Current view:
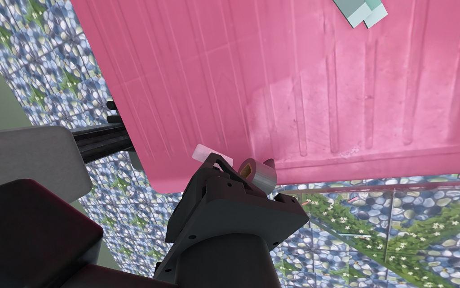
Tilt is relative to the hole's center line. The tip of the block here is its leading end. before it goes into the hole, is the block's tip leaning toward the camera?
yes
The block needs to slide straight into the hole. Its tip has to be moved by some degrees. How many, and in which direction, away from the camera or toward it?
9 degrees, away from the camera.
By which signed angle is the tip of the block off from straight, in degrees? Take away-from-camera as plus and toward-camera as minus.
-9°
